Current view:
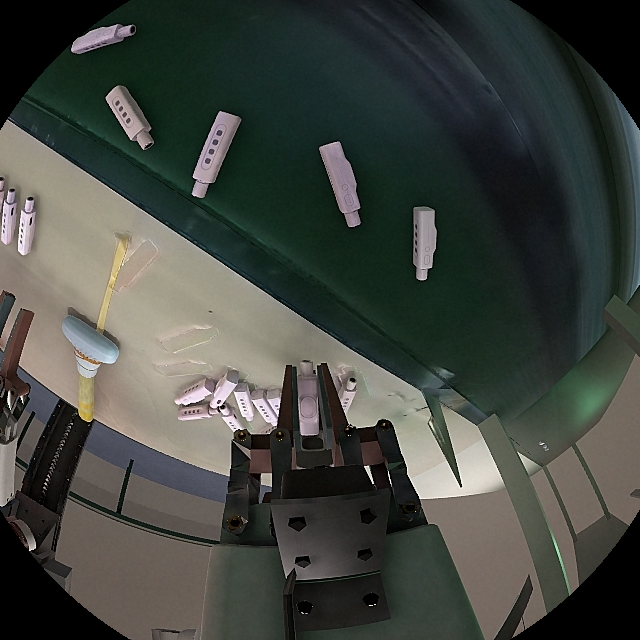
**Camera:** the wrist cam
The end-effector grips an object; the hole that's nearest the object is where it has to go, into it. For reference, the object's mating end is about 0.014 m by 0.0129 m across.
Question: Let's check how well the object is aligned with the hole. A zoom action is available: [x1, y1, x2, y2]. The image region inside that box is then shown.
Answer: [280, 370, 380, 470]
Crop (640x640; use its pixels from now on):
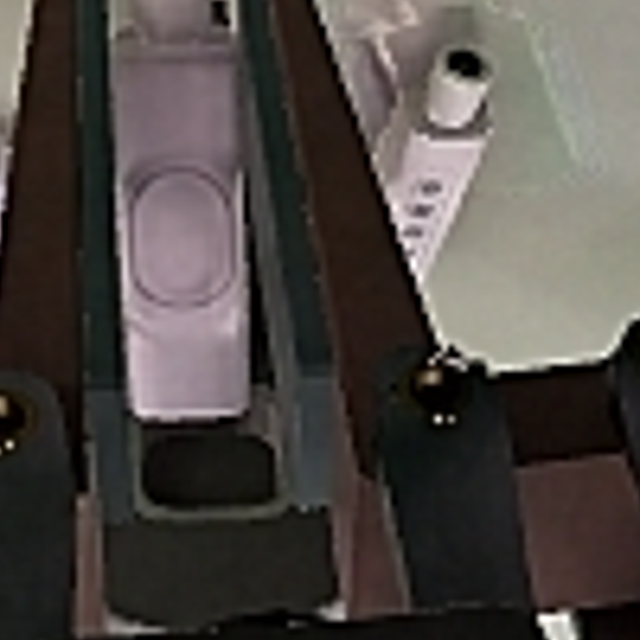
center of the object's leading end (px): (190, 394)
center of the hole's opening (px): (210, 452)
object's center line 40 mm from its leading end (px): (175, 87)
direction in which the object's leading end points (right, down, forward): [0.03, 0.99, 0.12]
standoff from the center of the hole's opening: 4.7 mm
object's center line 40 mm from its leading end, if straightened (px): (185, 201)
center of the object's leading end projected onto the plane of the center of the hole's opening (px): (191, 412)
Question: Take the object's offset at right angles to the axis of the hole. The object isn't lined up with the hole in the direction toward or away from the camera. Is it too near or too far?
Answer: Too far
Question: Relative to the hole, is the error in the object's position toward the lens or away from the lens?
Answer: Away from the lens
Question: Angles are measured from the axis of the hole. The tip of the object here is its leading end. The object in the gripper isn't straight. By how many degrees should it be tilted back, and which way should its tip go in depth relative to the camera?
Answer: 28.7°, tip away from the camera
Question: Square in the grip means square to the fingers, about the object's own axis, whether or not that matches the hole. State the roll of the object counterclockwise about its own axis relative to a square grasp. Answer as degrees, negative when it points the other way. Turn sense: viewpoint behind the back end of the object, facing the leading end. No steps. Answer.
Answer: -2.7
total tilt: 28.8°
